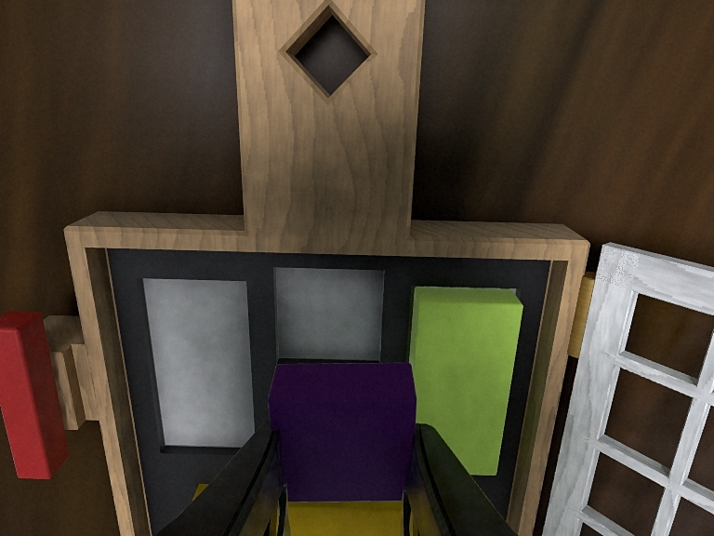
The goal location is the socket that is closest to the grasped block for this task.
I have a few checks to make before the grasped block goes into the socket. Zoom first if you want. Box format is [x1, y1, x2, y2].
[230, 200, 530, 500]
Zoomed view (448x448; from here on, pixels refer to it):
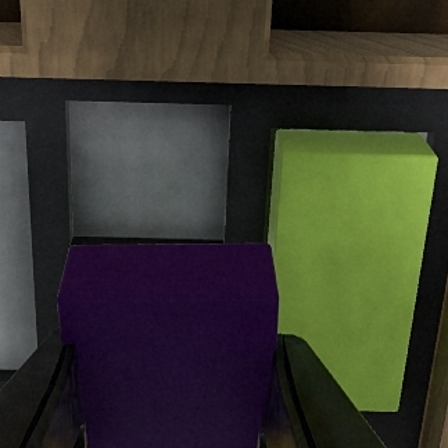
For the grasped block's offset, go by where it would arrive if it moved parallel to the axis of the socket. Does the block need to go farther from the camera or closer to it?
Closer to the camera, by 4.4 mm.
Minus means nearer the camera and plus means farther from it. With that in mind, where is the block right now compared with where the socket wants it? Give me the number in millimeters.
+4.4 mm
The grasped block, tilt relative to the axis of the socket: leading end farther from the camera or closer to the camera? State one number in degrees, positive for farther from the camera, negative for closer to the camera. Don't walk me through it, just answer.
-6
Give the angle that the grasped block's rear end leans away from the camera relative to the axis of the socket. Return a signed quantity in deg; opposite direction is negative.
6
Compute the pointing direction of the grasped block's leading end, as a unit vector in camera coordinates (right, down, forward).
[0.00, -0.44, 0.90]
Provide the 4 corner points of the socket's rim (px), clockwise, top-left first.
(64, 100), (231, 104), (224, 250), (69, 246)
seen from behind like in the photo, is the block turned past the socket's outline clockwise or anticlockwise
anticlockwise
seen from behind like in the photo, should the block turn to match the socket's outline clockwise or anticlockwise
clockwise
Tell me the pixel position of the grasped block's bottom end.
(172, 319)
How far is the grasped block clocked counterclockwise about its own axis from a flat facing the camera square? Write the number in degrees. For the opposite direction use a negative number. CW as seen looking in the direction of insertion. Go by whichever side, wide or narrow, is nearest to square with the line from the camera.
3
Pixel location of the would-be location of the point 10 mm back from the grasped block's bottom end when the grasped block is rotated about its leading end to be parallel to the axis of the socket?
(170, 367)
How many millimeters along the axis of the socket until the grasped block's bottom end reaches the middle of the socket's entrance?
35.2 mm
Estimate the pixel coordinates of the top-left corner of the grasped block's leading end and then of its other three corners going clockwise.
(68, 242), (271, 240), (265, 388), (84, 389)
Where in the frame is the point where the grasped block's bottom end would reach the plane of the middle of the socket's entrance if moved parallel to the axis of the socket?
(178, 202)
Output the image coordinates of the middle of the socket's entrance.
(147, 178)
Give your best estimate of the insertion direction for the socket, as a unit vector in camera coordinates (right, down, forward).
[0.01, -0.34, 0.94]
